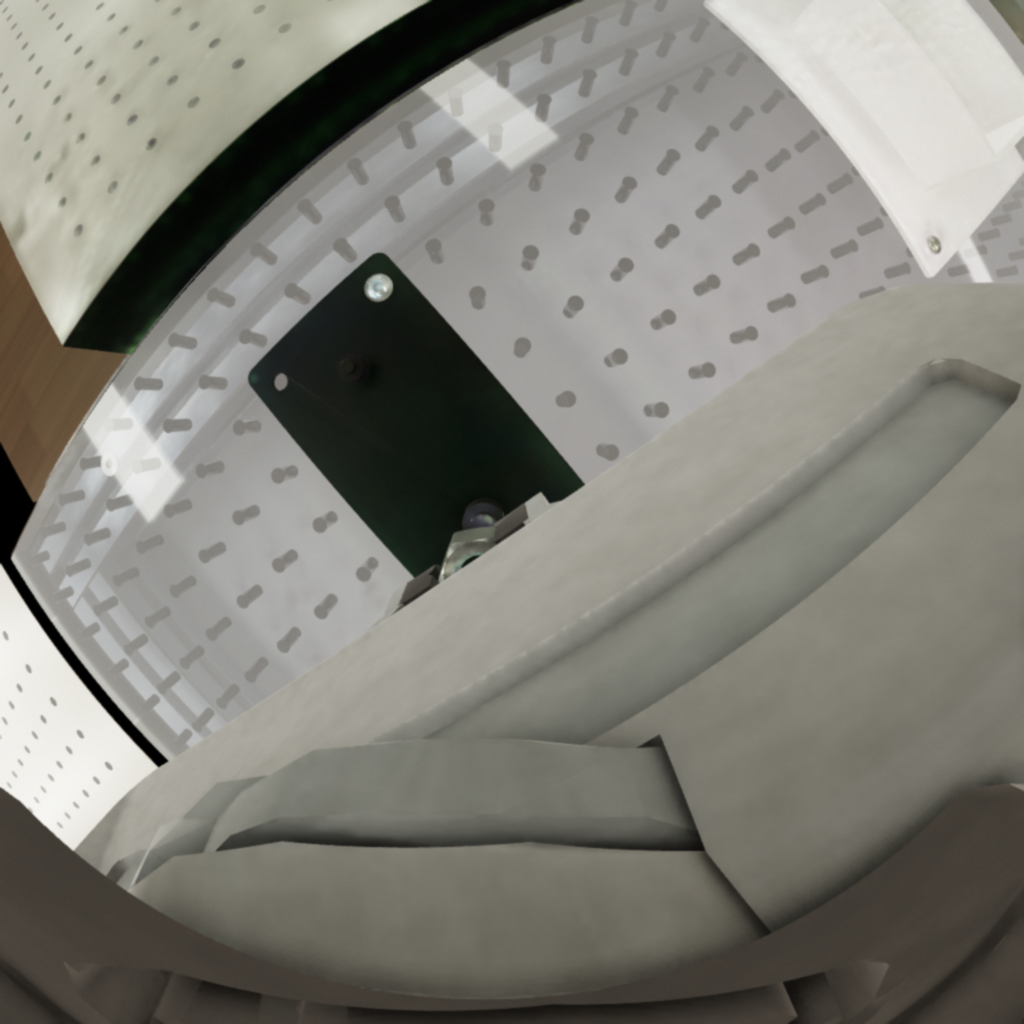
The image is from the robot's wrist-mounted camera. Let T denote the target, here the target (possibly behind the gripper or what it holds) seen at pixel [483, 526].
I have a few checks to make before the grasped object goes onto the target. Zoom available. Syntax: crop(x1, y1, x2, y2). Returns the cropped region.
crop(410, 490, 540, 620)
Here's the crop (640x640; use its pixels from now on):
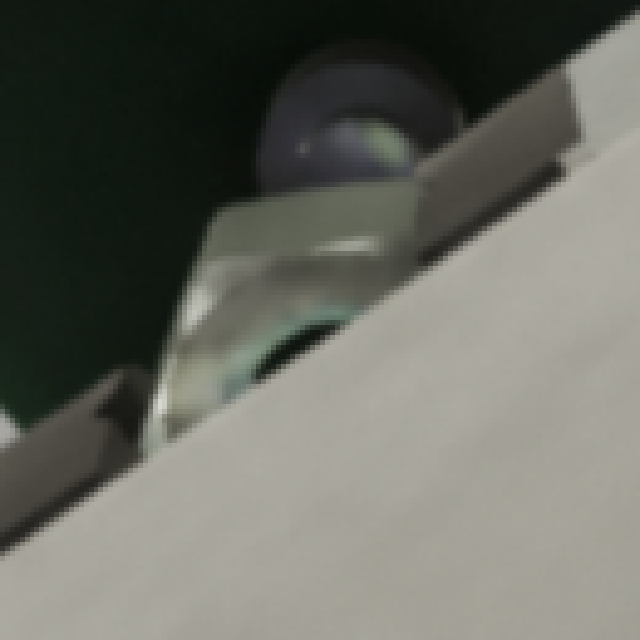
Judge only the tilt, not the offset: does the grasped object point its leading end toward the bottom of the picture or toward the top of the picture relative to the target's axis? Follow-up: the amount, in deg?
Up, 5 deg
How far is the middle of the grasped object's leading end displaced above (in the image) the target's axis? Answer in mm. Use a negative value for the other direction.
-2.3
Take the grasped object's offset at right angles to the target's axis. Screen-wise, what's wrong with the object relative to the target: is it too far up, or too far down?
It's too far down on the screen.
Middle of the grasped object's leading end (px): [348, 351]
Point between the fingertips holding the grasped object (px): [365, 362]
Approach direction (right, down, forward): [-0.03, -0.18, 0.98]
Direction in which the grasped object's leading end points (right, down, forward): [-0.04, -0.27, 0.96]
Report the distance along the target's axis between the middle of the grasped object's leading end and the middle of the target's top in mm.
Unclear when looking along the axis: about 28 to 46 mm. A side view would help.
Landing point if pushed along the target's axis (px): [360, 214]
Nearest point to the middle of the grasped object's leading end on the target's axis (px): [347, 310]
